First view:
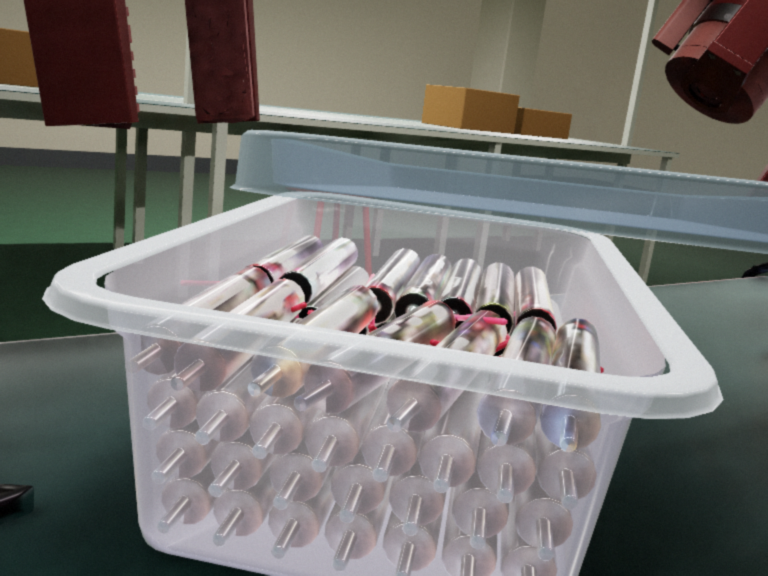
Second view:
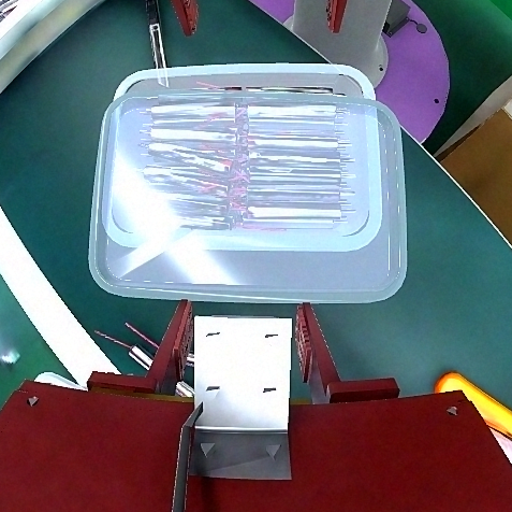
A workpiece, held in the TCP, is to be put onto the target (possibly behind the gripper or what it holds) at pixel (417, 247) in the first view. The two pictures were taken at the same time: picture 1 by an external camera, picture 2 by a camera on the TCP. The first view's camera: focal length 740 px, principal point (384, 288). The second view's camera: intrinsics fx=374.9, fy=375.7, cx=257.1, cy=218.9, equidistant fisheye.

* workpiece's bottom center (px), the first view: (537, 212)
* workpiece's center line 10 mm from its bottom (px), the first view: (542, 176)
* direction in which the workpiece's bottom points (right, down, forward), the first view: [-0.11, 0.98, 0.15]
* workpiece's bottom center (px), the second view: (249, 193)
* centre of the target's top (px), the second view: (236, 148)
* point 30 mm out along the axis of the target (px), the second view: (230, 131)
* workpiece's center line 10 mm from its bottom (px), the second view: (250, 189)
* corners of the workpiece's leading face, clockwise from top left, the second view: (110, 97), (394, 106), (401, 301), (91, 294)
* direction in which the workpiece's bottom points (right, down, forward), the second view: [-0.03, 0.14, 0.99]
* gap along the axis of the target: 12.6 mm
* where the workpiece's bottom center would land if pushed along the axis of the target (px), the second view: (251, 197)
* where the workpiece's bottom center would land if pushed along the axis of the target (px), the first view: (530, 257)
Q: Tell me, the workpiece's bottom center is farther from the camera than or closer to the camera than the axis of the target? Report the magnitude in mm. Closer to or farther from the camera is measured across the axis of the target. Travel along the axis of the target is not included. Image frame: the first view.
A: farther, 9.2 mm
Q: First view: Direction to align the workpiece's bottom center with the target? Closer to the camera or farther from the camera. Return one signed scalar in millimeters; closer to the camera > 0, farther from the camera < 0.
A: 9.2
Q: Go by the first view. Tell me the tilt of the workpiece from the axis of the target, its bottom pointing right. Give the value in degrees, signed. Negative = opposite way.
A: 1
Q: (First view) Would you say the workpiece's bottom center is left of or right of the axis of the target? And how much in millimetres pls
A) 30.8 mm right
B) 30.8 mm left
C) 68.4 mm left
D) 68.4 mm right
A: A
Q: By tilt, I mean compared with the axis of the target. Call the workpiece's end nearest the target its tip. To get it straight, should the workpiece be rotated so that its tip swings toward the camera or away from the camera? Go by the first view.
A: Away from the camera
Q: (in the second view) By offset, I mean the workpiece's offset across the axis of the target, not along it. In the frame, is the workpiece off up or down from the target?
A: down
